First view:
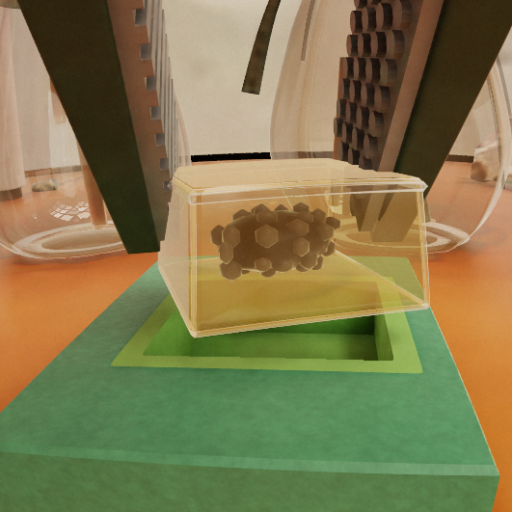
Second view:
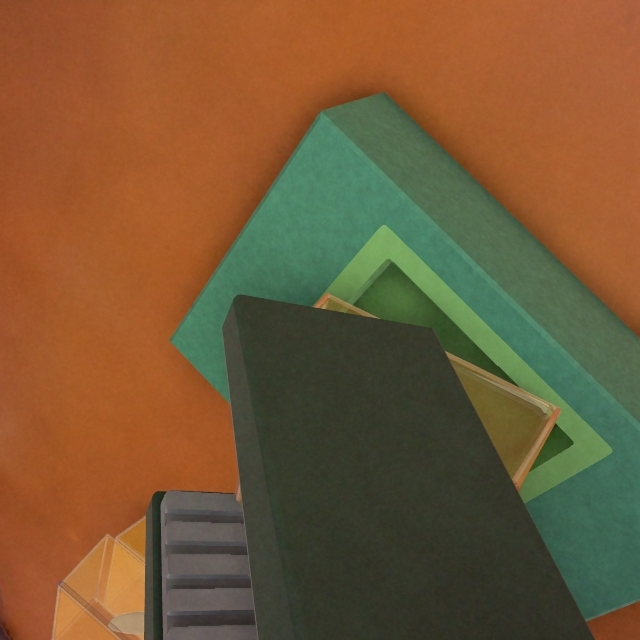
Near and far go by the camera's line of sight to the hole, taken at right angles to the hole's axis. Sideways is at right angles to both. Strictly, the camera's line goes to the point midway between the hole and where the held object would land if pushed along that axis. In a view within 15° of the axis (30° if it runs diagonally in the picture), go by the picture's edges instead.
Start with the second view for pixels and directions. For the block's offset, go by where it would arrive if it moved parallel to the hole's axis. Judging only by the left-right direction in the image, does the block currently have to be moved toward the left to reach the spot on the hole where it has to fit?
Yes
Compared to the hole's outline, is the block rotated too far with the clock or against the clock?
against
